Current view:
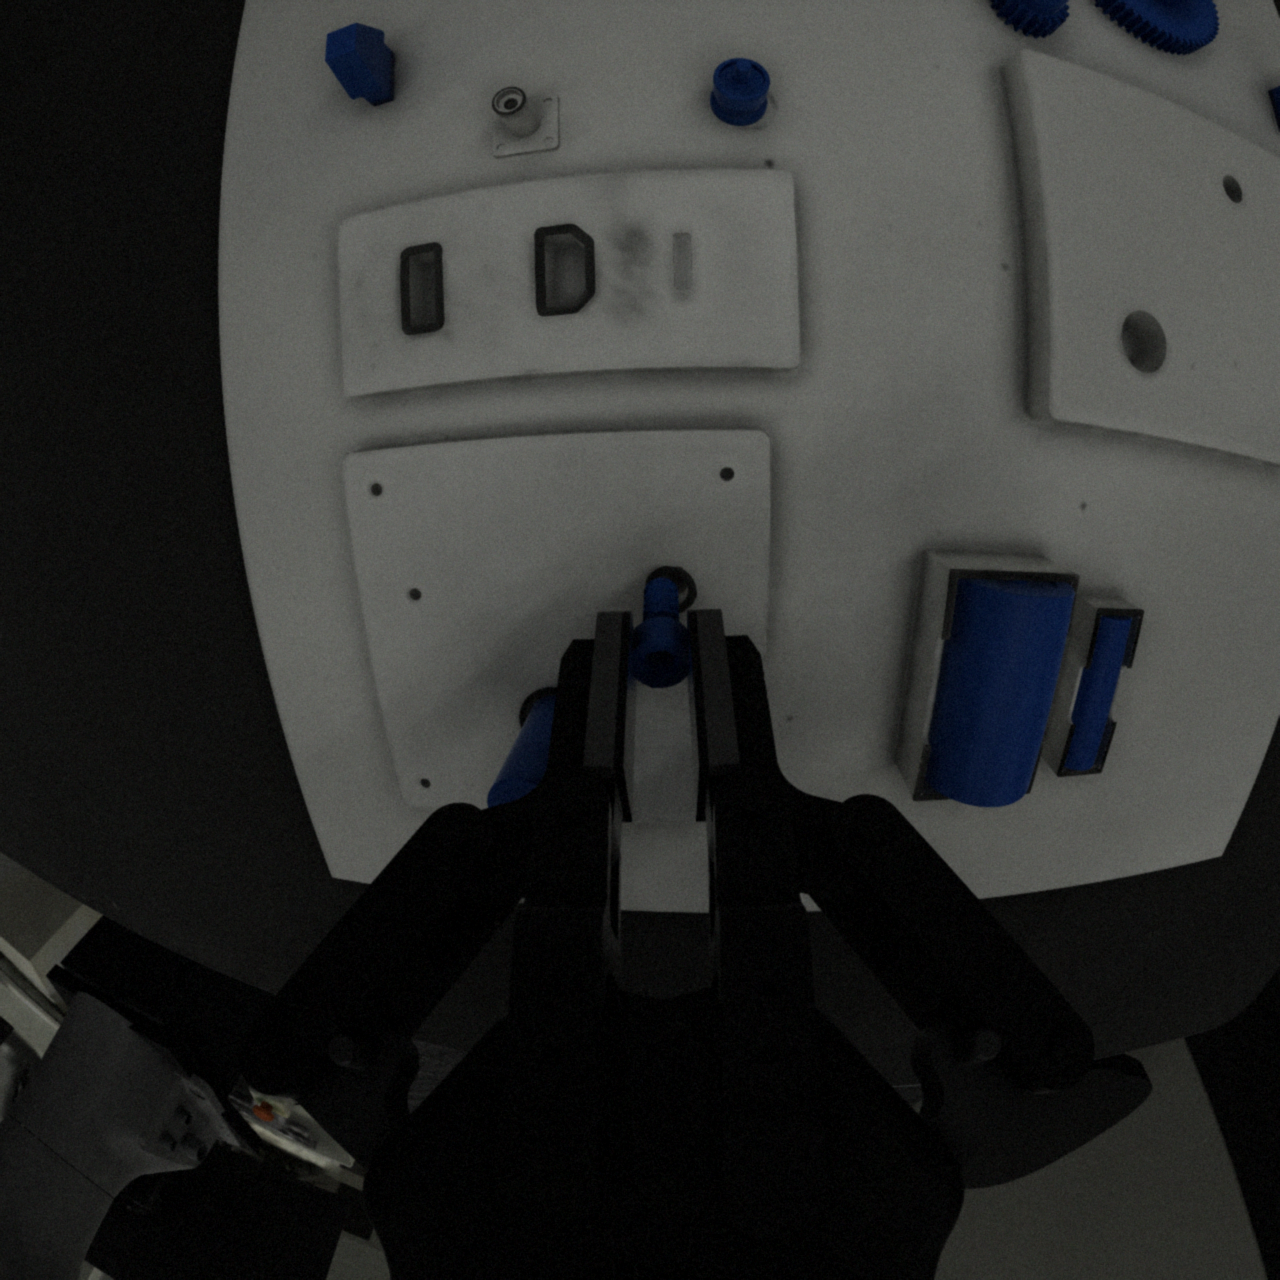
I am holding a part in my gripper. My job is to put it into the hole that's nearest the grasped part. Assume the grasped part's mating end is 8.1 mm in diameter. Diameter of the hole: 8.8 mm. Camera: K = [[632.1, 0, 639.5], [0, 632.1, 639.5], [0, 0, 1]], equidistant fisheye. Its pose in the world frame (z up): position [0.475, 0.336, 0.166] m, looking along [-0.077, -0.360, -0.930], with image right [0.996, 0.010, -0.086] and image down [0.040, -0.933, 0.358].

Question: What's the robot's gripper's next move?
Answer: Tilt the part's rear end 5.7° to the left and 13.6° nearer to the camera, pivoting on its leading end. Move the part 2.2 mm to the right and 1.8 mm further from the camera. Then push it straight in.
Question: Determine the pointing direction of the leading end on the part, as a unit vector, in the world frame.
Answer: [-0.07, 0.25, -0.97]
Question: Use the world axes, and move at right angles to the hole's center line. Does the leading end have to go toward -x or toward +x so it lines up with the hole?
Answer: +x
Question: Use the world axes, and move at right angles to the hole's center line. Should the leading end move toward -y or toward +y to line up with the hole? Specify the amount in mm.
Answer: 2.0 mm -y
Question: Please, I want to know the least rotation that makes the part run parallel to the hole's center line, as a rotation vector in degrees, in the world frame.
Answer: [-14, -4, 0]
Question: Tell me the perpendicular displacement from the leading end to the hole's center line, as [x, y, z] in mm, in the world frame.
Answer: [2.0, -2.0, 0.0]
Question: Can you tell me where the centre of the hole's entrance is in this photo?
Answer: [670, 590]
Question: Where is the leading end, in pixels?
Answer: [661, 591]
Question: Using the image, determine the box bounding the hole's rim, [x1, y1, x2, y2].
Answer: [652, 573, 688, 607]
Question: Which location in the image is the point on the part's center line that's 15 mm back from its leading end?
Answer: [661, 626]
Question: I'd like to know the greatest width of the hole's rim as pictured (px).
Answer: 36
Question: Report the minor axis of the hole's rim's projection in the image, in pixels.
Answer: 33
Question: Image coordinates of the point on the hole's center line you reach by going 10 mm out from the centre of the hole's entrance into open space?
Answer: [668, 602]
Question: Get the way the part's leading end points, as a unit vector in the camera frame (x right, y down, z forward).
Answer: [0.02, -0.58, 0.82]
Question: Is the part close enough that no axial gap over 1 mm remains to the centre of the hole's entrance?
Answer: no
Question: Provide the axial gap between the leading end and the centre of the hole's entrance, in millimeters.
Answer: 7.5
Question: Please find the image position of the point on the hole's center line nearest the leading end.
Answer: [669, 599]
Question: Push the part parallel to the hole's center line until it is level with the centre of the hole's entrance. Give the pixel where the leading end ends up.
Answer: [662, 582]
